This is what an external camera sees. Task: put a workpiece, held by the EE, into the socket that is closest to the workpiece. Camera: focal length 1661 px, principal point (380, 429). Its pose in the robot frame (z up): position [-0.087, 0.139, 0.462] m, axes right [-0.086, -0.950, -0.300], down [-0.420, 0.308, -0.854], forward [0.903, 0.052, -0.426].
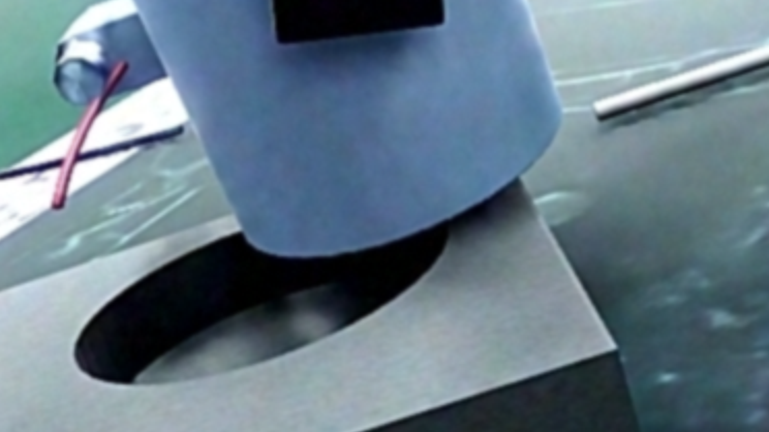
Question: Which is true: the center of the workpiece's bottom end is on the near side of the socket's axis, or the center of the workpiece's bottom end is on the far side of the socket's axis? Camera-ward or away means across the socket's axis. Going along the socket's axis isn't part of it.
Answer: Far side

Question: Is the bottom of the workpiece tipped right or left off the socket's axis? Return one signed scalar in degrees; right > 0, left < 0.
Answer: +4

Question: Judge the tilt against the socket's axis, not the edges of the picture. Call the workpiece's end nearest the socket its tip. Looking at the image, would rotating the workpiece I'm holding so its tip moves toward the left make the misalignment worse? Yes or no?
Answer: No

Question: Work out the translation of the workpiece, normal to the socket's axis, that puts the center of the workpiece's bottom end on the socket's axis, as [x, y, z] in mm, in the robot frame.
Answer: [-22.9, 26.3, 0.0]

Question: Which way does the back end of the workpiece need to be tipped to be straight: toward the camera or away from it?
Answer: The back end needs to be tipped away from the camera.

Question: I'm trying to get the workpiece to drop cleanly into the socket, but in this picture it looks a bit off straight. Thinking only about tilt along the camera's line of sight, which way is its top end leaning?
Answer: Toward the camera

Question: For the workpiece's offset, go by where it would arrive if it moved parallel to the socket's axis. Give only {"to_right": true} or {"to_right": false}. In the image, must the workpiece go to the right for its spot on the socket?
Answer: {"to_right": false}

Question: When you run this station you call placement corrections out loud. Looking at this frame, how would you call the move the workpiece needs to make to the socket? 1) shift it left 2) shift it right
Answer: 1

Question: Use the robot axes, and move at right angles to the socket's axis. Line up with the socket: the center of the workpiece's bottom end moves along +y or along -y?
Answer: +y

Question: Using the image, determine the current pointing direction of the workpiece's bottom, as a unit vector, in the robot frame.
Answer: [0.07, -0.07, -0.99]
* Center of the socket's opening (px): (259, 286)
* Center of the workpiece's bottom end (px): (400, 167)
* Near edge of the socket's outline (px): (273, 358)
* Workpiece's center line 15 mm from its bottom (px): (367, 85)
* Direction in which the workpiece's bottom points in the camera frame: [0.36, 0.80, 0.49]
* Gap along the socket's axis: 3.8 mm
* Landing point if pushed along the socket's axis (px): (407, 188)
